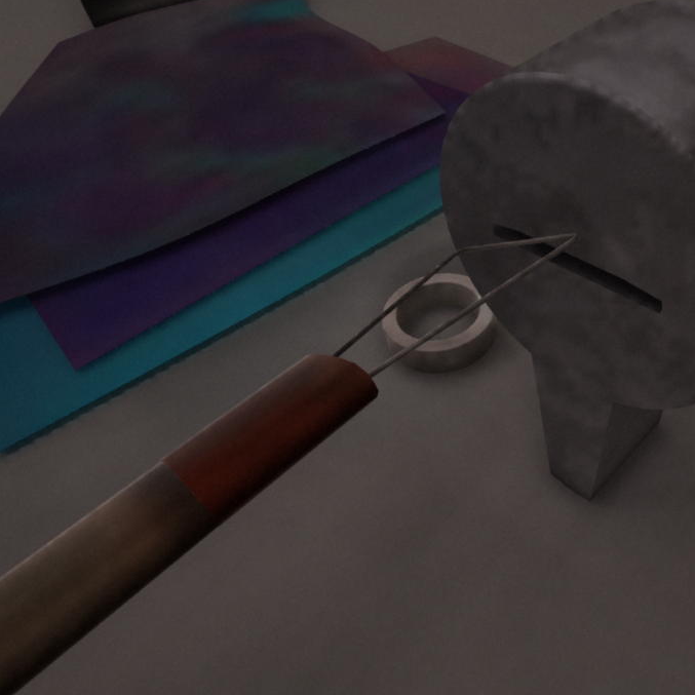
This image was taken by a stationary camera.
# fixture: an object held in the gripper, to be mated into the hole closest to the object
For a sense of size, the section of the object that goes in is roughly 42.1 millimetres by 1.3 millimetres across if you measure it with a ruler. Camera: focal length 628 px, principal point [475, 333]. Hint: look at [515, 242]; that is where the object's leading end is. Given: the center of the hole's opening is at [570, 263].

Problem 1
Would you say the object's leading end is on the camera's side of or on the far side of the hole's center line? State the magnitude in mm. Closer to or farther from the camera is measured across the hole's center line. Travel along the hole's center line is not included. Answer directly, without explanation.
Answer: 5.8 mm to the far side
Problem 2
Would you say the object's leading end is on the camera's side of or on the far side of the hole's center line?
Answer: Far side
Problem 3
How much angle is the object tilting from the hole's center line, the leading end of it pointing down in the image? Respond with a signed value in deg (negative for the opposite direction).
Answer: -0.4
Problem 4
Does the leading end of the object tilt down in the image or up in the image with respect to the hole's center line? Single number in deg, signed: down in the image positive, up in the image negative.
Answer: -0.4
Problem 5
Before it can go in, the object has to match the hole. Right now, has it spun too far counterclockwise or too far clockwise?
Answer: counterclockwise
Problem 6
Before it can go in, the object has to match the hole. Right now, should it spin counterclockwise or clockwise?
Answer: clockwise
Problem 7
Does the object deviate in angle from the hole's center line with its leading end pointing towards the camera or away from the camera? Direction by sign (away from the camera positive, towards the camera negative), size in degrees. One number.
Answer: 0.6
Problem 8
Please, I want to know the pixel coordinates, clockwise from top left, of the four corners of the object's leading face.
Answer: [461, 247], [581, 231], [583, 235], [463, 250]
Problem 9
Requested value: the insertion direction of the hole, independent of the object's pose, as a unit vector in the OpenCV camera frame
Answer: [0.68, -0.57, 0.46]
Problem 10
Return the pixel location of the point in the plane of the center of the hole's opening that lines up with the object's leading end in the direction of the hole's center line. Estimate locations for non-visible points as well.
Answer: [526, 233]
